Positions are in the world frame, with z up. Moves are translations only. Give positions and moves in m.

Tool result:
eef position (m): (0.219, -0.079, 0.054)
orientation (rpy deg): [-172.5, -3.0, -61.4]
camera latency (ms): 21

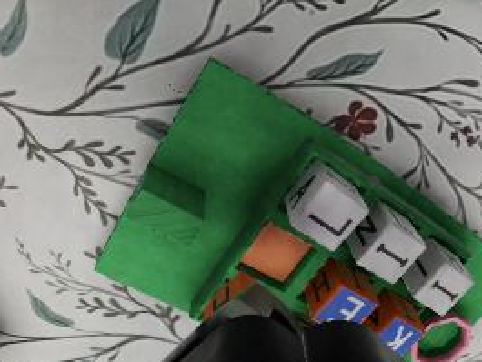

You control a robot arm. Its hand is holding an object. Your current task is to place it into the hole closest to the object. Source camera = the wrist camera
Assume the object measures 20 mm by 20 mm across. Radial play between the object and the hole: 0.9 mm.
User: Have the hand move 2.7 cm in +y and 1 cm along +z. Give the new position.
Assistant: (0.219, -0.052, 0.064)
